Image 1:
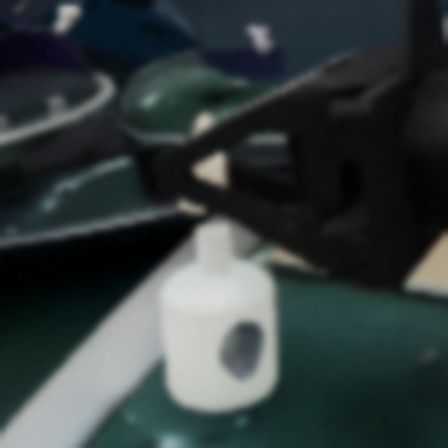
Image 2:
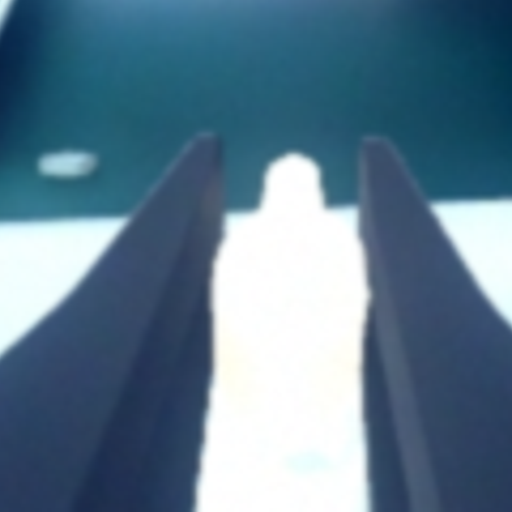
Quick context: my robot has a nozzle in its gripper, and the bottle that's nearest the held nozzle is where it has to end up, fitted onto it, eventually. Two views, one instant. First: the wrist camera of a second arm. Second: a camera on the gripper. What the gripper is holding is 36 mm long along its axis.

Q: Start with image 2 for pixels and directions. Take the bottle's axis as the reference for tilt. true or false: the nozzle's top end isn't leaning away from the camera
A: true
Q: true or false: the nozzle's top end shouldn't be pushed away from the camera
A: false
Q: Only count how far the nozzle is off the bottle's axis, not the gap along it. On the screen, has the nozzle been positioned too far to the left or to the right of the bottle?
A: It has been positioned too far to the left.
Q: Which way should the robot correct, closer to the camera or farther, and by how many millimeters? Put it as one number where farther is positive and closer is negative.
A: -2.1 mm
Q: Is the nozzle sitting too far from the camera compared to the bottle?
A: Yes
